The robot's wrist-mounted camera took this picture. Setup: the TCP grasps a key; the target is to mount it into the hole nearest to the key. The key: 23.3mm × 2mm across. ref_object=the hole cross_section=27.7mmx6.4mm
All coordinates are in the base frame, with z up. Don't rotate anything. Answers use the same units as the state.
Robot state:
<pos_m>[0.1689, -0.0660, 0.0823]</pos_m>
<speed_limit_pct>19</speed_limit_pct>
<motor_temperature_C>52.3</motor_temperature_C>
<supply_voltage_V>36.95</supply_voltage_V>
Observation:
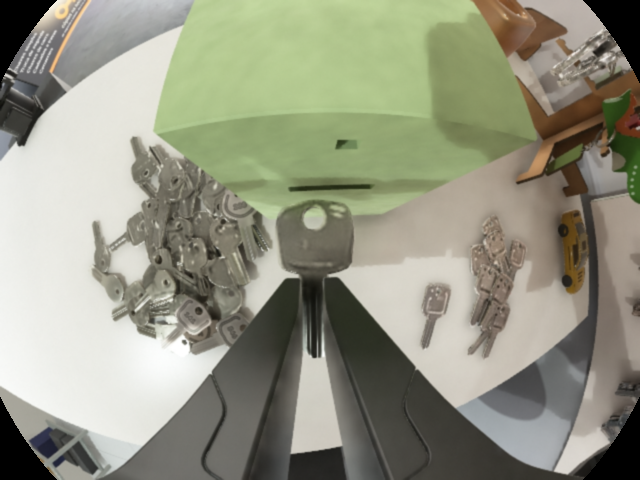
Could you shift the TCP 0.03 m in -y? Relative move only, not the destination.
[0.0000, -0.0300, 0.0000]
